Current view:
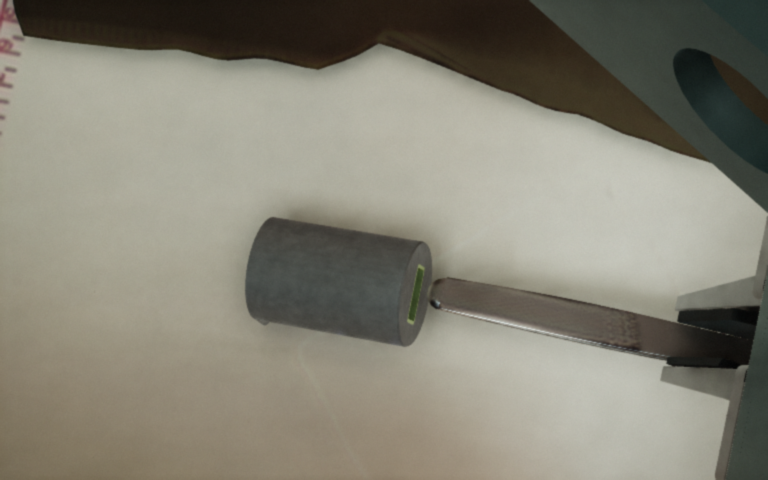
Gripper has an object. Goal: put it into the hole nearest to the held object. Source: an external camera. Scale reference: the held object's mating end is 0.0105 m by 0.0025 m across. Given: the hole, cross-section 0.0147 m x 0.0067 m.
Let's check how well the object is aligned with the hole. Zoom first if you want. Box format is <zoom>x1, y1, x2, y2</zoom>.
<zoom>400, 190, 570, 360</zoom>
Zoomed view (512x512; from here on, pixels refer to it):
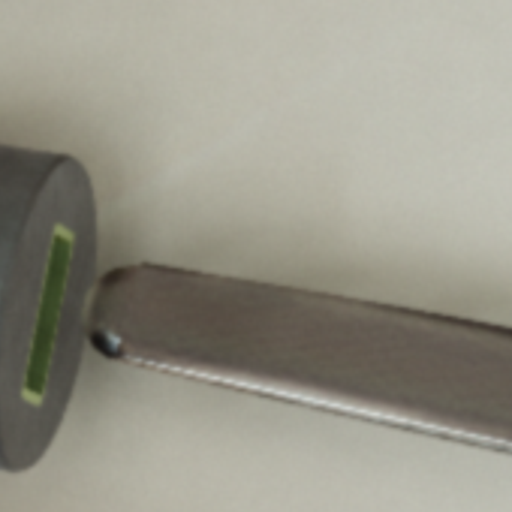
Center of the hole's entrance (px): [48, 314]
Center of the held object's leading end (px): [83, 303]
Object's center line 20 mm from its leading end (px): [288, 343]
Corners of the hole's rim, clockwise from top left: [54, 232], [72, 243], [42, 396], [23, 387]
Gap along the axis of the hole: 2.6 mm
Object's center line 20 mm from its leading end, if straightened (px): [289, 339]
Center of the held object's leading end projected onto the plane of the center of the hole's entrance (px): [56, 299]

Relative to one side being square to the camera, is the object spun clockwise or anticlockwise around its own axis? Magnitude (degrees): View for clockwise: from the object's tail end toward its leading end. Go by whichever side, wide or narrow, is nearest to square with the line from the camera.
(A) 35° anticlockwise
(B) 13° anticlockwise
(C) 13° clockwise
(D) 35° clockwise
C

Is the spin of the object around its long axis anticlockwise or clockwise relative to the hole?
Clockwise

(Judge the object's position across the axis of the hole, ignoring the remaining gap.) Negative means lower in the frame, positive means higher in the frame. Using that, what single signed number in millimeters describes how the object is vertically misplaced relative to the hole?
+1.6 mm

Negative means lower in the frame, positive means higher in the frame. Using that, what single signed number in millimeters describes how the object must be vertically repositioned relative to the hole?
-1.6 mm

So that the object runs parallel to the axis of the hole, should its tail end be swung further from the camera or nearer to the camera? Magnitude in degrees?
0°
